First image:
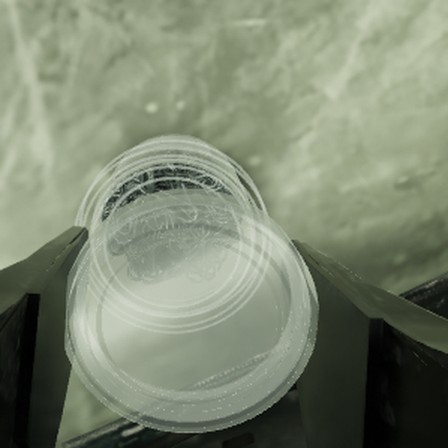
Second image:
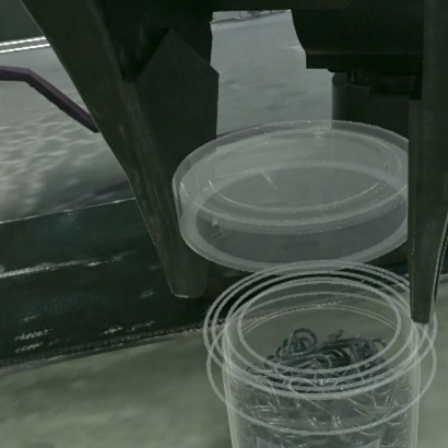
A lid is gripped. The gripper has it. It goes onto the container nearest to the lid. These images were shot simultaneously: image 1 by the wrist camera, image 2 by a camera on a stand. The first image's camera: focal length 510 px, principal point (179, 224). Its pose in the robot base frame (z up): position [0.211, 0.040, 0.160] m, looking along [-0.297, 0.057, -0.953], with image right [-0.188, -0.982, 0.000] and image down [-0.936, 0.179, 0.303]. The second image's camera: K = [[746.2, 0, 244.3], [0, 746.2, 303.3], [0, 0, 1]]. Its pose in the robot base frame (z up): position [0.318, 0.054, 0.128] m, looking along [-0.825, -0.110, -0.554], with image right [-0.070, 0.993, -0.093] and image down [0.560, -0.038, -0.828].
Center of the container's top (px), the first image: (172, 245)
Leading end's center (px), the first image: (188, 302)
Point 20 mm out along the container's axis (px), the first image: (171, 272)
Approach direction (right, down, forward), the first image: [0.00, -0.30, 0.95]
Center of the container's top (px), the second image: (318, 318)
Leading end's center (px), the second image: (299, 211)
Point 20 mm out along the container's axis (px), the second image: (314, 250)
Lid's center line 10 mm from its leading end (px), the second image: (297, 173)
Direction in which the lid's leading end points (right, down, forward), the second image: [0.10, 0.82, 0.56]
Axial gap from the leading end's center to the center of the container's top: 27.9 mm
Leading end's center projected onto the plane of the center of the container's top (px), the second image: (305, 306)
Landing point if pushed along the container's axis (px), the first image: (186, 261)
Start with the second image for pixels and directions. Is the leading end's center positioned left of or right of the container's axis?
Left
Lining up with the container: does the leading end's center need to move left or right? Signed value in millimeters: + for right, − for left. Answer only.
+3.1
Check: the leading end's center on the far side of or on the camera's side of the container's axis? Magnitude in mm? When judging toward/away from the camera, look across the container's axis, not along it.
Far side, 5.7 mm
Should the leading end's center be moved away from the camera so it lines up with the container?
No
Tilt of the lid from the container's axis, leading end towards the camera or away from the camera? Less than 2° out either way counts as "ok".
ok
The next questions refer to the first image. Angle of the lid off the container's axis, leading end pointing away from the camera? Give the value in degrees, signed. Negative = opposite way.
0
